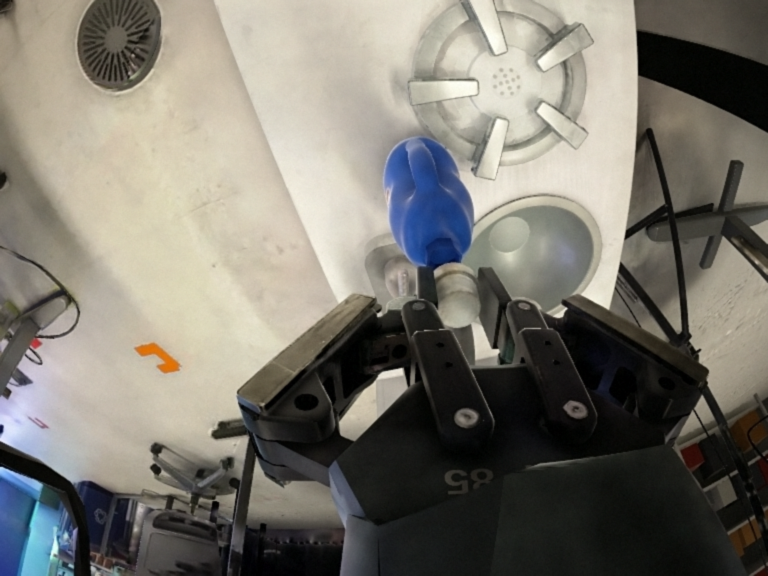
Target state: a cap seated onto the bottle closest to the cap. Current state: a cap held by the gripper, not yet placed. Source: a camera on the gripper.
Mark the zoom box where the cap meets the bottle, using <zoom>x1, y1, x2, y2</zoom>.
<zoom>360, 220, 500, 360</zoom>
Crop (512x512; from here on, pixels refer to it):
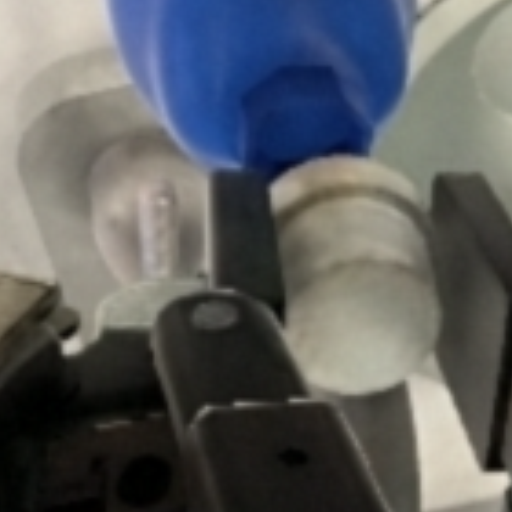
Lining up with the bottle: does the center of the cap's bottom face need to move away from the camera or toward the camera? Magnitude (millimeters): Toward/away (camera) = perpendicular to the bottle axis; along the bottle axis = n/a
0.4 mm toward
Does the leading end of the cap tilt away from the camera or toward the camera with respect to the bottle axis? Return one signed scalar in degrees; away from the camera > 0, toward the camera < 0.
14.8
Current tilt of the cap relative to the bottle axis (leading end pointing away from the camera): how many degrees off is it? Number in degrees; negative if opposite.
14.8
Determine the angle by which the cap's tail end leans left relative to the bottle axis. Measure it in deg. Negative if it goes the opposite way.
0.2
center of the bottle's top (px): (309, 150)
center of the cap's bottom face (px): (337, 239)
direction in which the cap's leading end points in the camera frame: [0.04, -0.45, 0.89]
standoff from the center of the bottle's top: 19.5 mm
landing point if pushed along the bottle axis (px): (312, 151)
